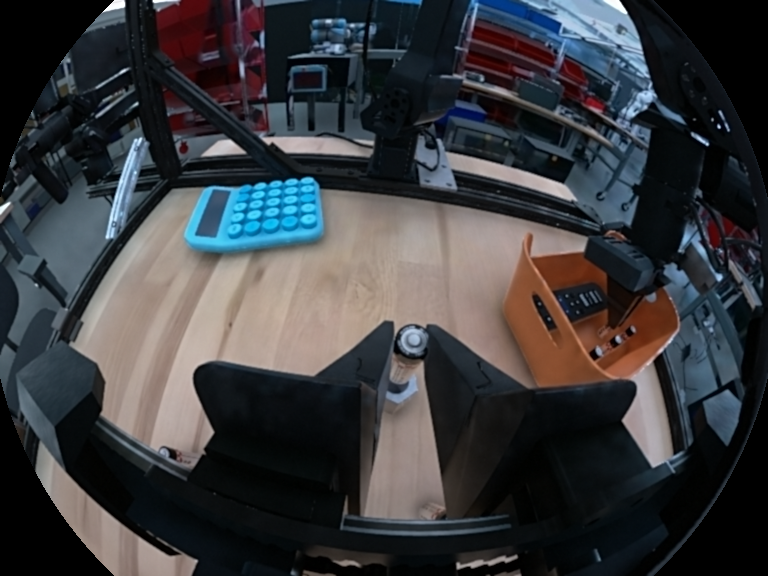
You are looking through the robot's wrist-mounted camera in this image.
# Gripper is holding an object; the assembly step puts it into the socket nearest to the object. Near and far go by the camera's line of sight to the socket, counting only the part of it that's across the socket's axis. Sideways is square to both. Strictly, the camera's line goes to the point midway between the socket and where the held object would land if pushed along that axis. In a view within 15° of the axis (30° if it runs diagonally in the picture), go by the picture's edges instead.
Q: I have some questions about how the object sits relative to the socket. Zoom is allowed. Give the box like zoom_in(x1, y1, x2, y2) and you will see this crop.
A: zoom_in(340, 300, 480, 440)
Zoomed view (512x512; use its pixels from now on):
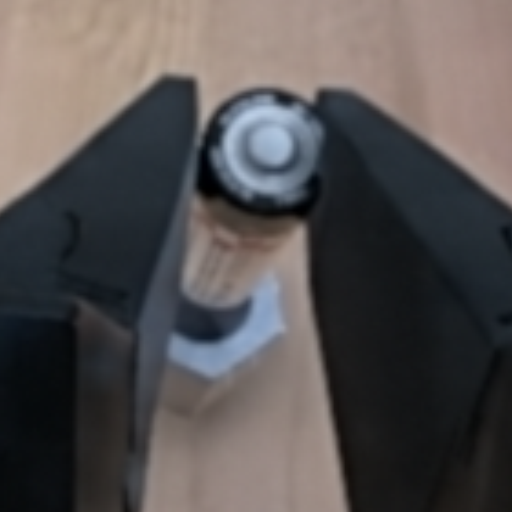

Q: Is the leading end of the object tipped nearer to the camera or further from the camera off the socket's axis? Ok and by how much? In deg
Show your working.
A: If it were straight, the object would be seen about 22° from end-on
It's seen about 15° from end-on
Its rear end leans 22 - 15 = 7° nearer to the camera, so its leading end points further from the camera
Answer: Further, 7°

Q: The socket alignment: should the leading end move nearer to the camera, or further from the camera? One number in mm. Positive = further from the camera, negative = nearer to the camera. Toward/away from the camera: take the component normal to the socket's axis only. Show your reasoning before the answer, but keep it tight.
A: Leading end at (218, 261), socket at (204, 297)
Gap along the axis ≈ 24.8 mm
Pushed straight in, it lands at (195, 310)
Its miss has a component of 15.7 px nearer to the camera
Scale that way ≈ 5.48 px/mm
Offset = 15.7 / 5.48 = 2.9 mm
Answer: 2.9

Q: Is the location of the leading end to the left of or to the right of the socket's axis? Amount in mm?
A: Left, 0.4 mm

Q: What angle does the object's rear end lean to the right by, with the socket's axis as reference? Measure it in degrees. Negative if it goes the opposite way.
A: 0
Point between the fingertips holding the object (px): (261, 133)
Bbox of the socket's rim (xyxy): [154, 251, 252, 343]
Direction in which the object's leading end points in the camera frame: [-0.05, 0.52, 0.85]
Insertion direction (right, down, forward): [-0.11, 0.61, 0.79]
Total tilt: 7°
